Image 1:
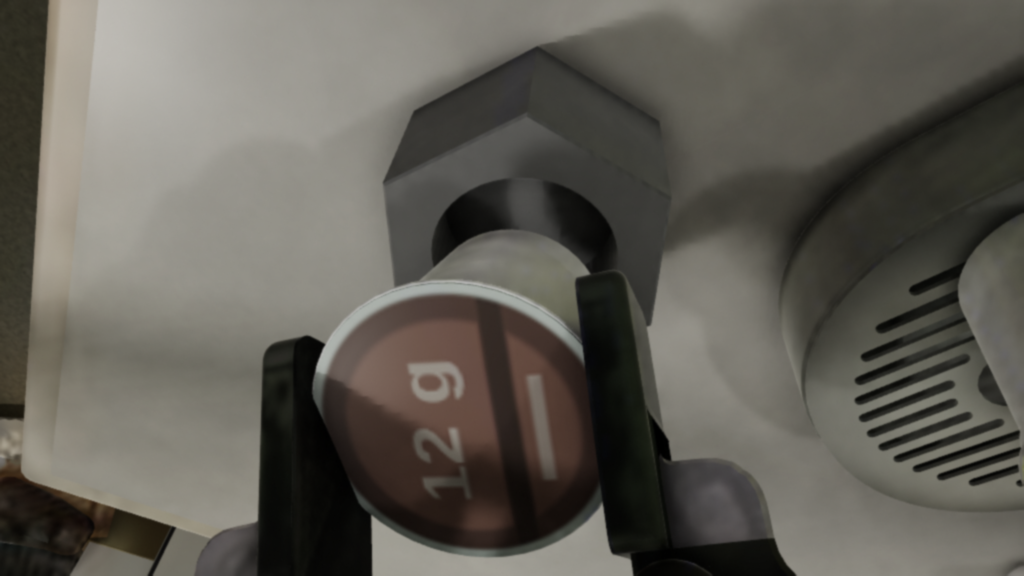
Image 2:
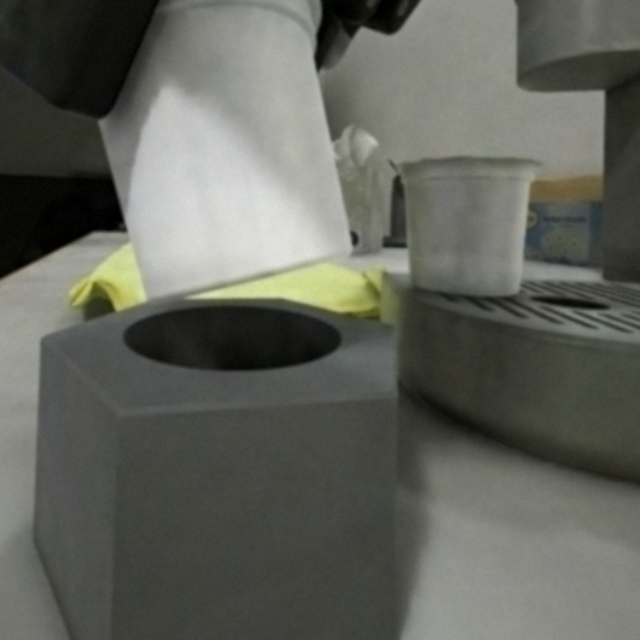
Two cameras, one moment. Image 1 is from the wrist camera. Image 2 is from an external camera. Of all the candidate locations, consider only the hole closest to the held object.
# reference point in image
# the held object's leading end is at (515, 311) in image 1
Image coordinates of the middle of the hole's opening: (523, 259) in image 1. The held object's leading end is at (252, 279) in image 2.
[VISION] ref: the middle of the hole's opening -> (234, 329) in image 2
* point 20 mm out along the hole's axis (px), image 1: (516, 320)
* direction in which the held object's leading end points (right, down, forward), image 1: [0.18, -0.37, 0.91]
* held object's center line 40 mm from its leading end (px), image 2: (203, 72)
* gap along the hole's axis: 10 mm
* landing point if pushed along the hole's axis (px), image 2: (250, 338)
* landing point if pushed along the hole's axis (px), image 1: (519, 281)
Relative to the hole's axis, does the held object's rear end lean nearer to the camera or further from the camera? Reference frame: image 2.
further
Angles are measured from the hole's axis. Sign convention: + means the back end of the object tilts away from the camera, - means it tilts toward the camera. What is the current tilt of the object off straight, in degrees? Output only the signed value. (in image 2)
+8
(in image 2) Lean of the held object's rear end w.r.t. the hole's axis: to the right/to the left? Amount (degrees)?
left, 15°
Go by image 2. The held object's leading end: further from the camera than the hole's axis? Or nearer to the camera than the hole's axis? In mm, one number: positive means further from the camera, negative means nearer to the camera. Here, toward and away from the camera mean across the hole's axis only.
-5
